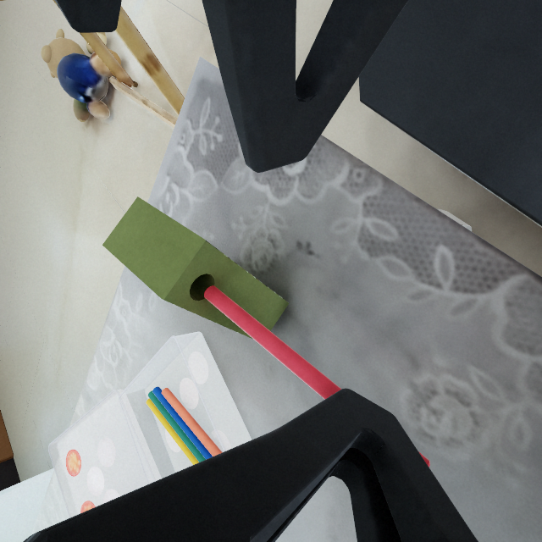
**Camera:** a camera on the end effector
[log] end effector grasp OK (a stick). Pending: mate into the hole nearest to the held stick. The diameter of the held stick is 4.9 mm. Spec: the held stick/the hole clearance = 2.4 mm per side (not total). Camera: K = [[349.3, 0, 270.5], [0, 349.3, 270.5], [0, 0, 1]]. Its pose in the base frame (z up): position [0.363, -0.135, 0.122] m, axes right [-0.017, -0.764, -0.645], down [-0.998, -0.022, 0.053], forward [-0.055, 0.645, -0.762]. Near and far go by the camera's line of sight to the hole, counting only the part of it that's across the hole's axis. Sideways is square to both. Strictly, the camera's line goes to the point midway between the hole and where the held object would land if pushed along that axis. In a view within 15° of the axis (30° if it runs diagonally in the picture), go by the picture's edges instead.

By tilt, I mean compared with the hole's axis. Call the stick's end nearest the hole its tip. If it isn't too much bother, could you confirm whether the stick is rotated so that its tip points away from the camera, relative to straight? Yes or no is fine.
No
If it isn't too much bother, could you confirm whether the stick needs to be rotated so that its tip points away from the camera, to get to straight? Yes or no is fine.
Yes
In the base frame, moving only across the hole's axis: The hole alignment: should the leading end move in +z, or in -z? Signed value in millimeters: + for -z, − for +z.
-2.6
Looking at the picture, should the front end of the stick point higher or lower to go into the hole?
lower
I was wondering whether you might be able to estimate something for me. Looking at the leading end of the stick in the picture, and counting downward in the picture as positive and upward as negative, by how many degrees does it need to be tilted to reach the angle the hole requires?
+2°
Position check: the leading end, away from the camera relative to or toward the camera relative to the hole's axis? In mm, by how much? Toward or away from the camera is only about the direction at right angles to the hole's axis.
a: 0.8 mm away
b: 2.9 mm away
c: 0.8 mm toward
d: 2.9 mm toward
b
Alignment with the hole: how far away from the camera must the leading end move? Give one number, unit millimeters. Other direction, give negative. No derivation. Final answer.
-2.9
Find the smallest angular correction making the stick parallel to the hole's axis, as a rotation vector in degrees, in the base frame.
[-6, 3, 7]
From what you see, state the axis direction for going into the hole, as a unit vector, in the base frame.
[0.41, 0.91, 0.00]
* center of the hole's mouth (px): (202, 287)
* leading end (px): (209, 291)
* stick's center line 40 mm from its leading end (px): (306, 371)
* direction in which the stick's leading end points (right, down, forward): [-0.74, -0.52, 0.43]
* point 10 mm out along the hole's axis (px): (222, 302)
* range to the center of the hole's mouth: 11.2 cm
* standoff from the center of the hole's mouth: 0.6 mm
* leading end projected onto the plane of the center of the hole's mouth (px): (207, 290)
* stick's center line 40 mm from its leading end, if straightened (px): (302, 363)
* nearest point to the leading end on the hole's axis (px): (203, 288)
